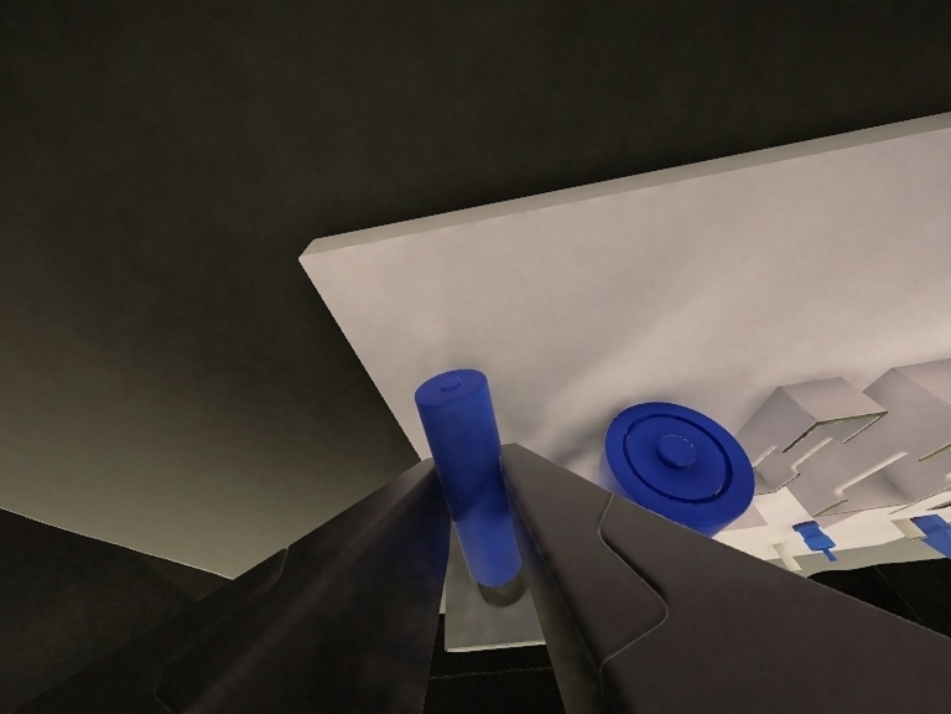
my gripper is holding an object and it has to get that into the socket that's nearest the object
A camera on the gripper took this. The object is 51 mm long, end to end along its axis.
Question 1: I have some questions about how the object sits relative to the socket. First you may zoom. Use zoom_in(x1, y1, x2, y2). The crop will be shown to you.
zoom_in(370, 324, 760, 714)
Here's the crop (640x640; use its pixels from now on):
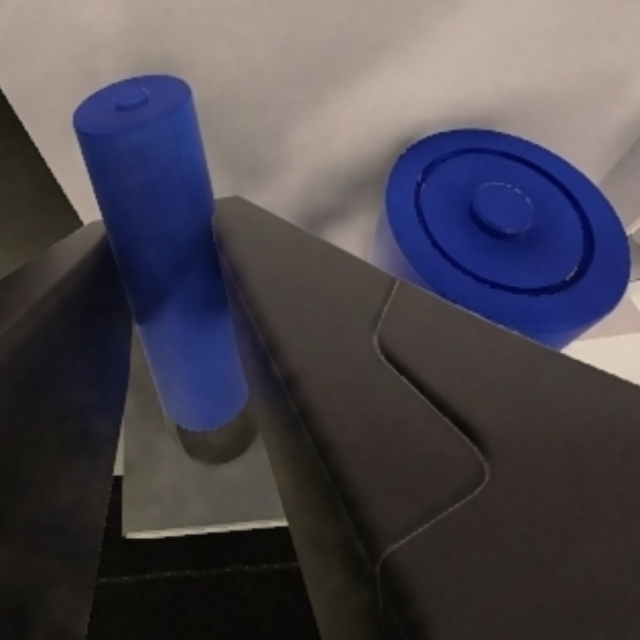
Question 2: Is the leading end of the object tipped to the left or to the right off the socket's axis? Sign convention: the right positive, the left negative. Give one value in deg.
2
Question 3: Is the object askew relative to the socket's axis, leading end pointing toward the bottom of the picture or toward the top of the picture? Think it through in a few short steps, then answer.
Leading end at [204, 382]
50 mm back along its center line: [130, 99]
If it were straight, that would be at [128, 242]
The difference has a component of 162.4 px toward the top of the picture
At about 8.56 px/mm, that's 162.4 / 8.56 = 19.0 mm
Its tail end leans asin(19.0 / 50) = 22° that way, so its leading end points toward the bottom of the picture
Answer: down
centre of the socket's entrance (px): [212, 398]
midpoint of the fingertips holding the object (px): [180, 227]
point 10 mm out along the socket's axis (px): [204, 384]
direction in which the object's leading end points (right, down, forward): [0.20, 0.91, 0.36]
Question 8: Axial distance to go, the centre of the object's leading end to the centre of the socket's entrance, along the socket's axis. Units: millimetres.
Unclear when looking along the axis: about 3 to 14 mm. A look from the side would settle it.
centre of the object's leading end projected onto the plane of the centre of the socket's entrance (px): [212, 397]
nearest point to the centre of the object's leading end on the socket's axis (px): [203, 383]
